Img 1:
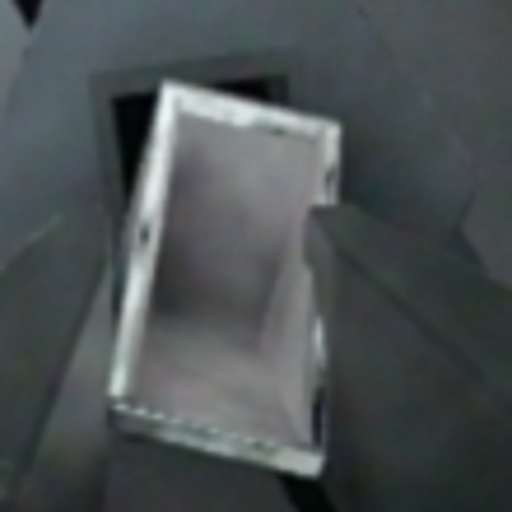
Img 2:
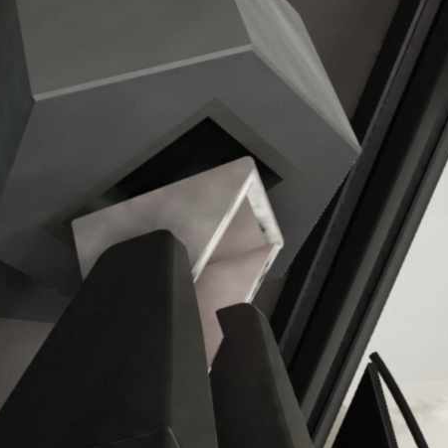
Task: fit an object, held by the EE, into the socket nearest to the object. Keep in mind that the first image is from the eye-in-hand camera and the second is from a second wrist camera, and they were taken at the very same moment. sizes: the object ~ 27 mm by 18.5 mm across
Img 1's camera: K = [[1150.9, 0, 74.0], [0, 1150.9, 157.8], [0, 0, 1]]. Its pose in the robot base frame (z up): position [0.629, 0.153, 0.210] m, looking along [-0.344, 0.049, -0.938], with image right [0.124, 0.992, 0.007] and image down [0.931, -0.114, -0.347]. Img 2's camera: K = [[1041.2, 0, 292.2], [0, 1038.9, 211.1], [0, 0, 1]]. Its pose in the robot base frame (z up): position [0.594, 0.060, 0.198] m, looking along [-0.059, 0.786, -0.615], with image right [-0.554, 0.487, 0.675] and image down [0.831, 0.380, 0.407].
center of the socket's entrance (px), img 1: (212, 210)
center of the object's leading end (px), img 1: (216, 222)
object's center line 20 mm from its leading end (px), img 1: (237, 269)
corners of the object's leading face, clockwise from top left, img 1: (163, 77), (335, 120), (267, 361), (100, 321)
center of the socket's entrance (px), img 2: (175, 200)
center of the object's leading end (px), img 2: (180, 226)
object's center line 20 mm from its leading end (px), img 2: (211, 333)
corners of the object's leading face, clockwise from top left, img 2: (71, 220), (251, 154), (280, 231), (115, 292)
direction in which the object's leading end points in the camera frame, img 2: [-0.28, -0.72, 0.64]
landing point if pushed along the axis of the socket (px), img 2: (173, 201)
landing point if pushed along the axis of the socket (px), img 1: (212, 212)
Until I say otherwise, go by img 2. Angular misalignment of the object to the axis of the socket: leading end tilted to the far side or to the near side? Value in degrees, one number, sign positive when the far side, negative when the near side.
-0.3
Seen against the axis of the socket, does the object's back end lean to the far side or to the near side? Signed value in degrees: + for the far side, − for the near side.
0.3
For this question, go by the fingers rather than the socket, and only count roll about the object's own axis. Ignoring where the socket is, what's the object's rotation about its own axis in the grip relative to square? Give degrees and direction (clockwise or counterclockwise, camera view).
14.9° clockwise
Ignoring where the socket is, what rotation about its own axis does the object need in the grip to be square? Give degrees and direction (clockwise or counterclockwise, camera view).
14.9° counterclockwise
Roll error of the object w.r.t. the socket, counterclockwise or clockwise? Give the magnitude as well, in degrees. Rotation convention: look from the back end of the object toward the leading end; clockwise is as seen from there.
clockwise, 21.5°
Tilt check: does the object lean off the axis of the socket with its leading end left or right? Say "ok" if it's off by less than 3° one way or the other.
ok
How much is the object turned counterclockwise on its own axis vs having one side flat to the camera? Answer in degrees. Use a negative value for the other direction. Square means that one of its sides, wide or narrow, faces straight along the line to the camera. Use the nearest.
6.7
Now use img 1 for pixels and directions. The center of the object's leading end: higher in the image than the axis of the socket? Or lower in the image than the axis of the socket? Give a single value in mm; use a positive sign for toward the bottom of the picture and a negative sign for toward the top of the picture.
0.2
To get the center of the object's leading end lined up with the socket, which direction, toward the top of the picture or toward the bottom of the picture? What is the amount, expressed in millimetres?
up, 0.2 mm
